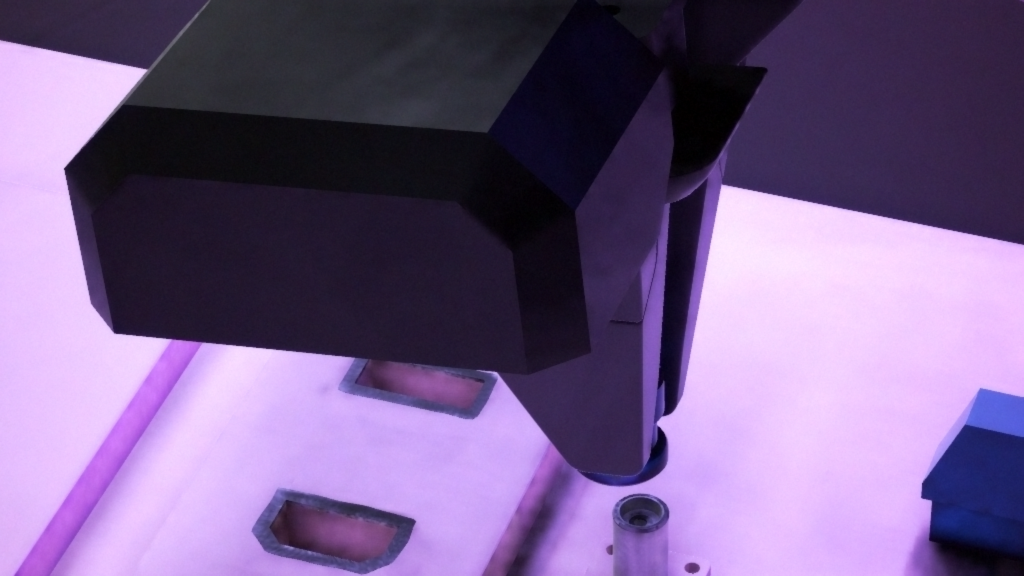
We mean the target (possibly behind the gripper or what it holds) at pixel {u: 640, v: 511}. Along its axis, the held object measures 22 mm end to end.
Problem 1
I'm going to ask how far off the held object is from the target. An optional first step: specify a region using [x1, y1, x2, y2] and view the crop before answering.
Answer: [530, 346, 760, 576]
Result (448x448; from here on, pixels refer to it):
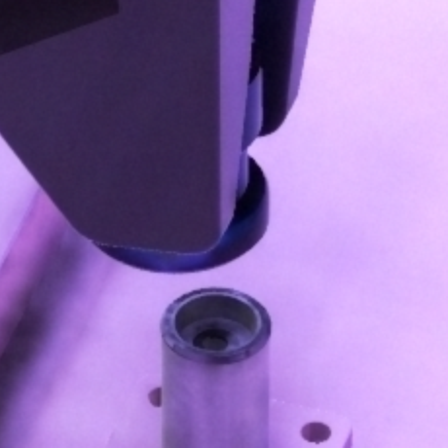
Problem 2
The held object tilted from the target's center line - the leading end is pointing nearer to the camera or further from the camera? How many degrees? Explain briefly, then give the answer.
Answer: Leading end at (175, 221)
10 mm back along its center line: (174, 109)
If it were straight, that would be at (176, 117)
The difference has a component of 8.5 px further from the camera
At about 8.96 px/mm, that's 8.5 / 8.96 = 0.9 mm
Its rear end leans asin(0.9 / 10) = 5° that way, so its leading end points nearer to the camera
Final answer: nearer, 5°
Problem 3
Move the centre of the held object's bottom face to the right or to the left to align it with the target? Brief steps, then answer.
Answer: Leading end at (175, 221), target at (215, 321)
Gap along the axis ≈ 16.1 mm
Pushed straight on, it lands at (175, 383)
Its miss has a component of 40.3 px to the left
Scale that way ≈ 13.32 px/mm
Offset = 40.3 / 13.32 = 3.0 mm
Final answer: right
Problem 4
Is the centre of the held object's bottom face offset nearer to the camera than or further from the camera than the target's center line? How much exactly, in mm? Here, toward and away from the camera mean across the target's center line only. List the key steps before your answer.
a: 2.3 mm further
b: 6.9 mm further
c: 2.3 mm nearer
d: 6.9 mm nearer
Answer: Leading end at (175, 221), target at (215, 321)
Gap along the axis ≈ 16.1 mm
Pushed straight on, it lands at (175, 383)
Its miss has a component of 61.9 px nearer to the camera
Scale that way ≈ 9.0 px/mm
Offset = 61.9 / 9.0 = 6.9 mm
Final answer: d
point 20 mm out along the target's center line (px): (217, 120)
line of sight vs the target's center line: 48°
